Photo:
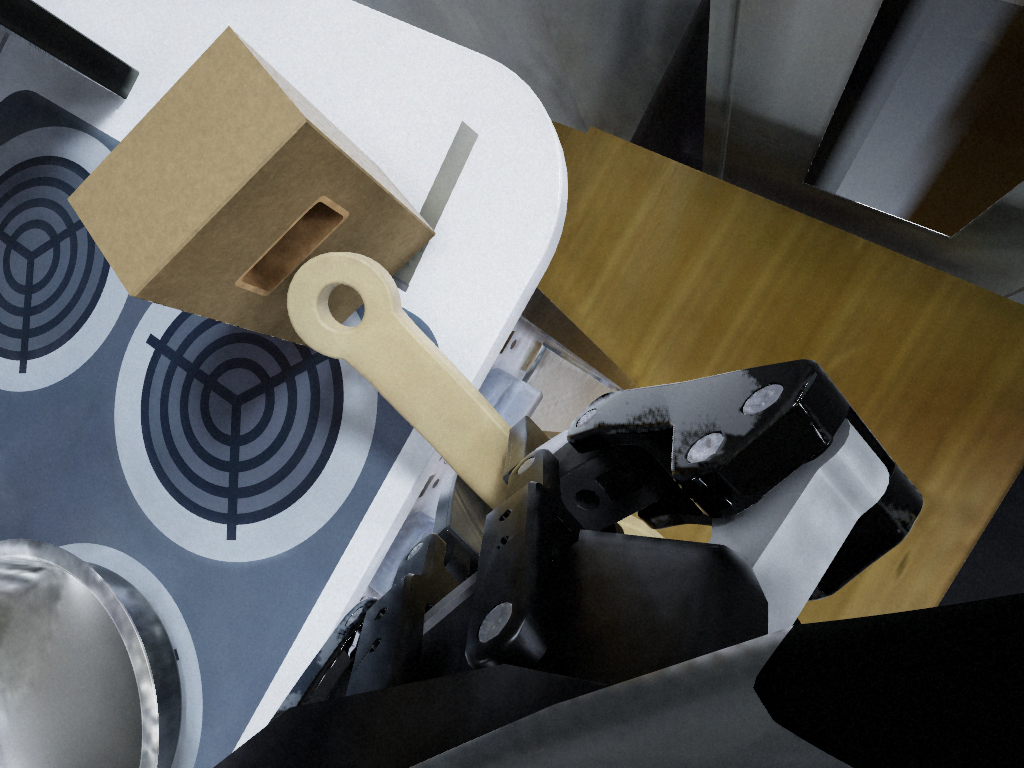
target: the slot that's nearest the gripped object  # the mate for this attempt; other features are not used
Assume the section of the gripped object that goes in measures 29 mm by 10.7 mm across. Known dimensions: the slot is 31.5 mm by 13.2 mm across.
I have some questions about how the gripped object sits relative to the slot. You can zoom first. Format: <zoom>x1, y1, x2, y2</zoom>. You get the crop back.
<zoom>180, 140, 570, 530</zoom>
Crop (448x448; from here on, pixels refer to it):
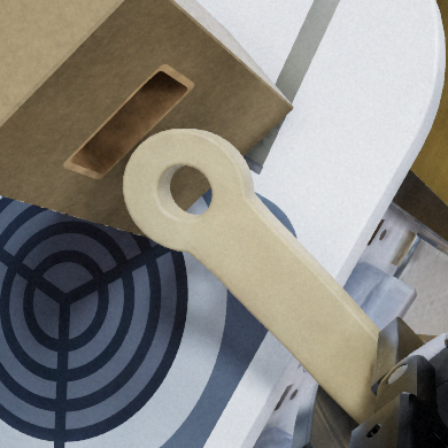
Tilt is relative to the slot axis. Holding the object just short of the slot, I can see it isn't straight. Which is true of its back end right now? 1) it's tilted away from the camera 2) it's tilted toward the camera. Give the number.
1
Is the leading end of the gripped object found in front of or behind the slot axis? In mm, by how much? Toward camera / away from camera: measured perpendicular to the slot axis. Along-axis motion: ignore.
in front, 1.5 mm
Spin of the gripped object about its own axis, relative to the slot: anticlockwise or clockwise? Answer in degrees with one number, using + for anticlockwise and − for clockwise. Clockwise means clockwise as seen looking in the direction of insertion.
+1
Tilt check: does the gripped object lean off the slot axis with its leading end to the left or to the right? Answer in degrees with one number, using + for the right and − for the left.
-7
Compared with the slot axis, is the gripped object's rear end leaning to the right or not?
yes
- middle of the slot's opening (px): [130, 124]
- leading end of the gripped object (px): [145, 144]
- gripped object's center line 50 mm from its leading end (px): [290, 296]
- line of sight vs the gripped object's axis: 78°
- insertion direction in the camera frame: [-0.62, -0.75, 0.25]
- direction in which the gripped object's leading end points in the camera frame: [-0.68, -0.72, -0.13]
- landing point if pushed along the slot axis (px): [127, 121]
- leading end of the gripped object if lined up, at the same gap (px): [147, 147]
